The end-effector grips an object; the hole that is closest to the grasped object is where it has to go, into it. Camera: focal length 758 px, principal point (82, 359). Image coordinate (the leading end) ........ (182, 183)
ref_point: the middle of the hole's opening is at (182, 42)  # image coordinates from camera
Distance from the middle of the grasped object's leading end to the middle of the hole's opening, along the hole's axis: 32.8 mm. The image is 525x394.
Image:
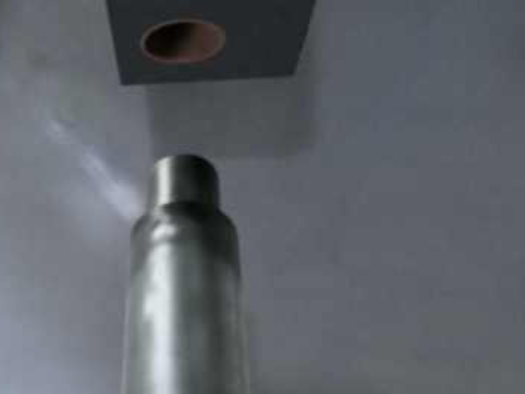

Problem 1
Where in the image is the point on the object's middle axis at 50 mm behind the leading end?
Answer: (185, 359)

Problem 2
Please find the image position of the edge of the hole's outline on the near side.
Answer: (182, 21)

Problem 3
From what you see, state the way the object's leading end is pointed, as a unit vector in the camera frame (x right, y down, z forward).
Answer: [0.07, -0.80, 0.60]

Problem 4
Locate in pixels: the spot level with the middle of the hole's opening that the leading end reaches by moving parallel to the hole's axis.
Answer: (181, 45)

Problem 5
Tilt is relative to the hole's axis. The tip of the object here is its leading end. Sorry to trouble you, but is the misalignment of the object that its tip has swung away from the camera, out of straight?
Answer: Yes

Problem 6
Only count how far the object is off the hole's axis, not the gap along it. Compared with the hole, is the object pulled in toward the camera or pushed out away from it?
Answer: Pushed out

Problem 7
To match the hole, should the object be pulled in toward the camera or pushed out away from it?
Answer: Pulled in
